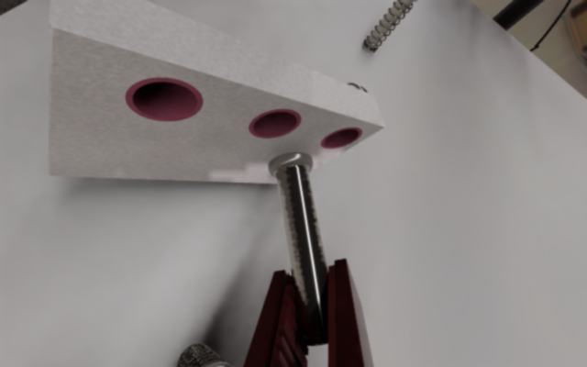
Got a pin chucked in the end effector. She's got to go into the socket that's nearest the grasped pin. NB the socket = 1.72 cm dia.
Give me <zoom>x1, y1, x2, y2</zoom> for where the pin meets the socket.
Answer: <zoom>100, 50, 410, 360</zoom>
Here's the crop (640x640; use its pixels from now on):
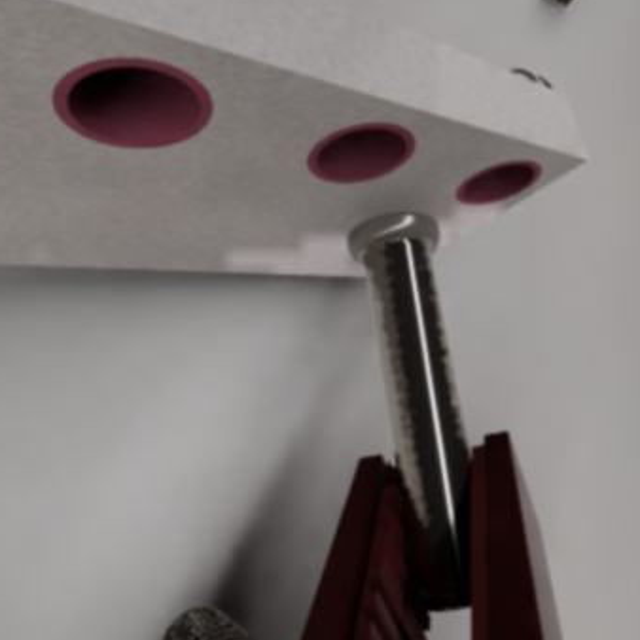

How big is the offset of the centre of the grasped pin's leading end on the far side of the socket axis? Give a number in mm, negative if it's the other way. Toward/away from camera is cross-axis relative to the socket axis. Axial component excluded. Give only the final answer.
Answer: -0.1

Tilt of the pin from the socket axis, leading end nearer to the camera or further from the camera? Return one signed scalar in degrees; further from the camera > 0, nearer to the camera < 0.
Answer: 0.6

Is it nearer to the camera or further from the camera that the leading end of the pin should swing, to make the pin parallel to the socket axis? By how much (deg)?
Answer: Nearer, 0.6 degrees

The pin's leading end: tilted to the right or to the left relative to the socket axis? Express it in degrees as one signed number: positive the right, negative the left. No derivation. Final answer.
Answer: 3.2

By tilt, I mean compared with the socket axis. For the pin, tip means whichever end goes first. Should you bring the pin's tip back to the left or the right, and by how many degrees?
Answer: The left, 3.2°

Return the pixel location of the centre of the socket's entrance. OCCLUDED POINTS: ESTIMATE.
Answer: (362, 155)

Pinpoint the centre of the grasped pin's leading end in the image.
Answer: (392, 230)

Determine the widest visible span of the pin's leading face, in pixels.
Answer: 93 px

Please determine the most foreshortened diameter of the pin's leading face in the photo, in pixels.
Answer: 36 px

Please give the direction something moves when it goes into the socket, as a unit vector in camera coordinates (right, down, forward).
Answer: [-0.22, -0.93, 0.30]

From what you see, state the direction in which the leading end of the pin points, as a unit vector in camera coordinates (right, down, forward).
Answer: [-0.17, -0.94, 0.31]

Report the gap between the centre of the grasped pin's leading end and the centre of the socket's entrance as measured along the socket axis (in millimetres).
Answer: 16.2 mm

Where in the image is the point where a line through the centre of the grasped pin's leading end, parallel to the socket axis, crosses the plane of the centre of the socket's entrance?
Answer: (372, 152)
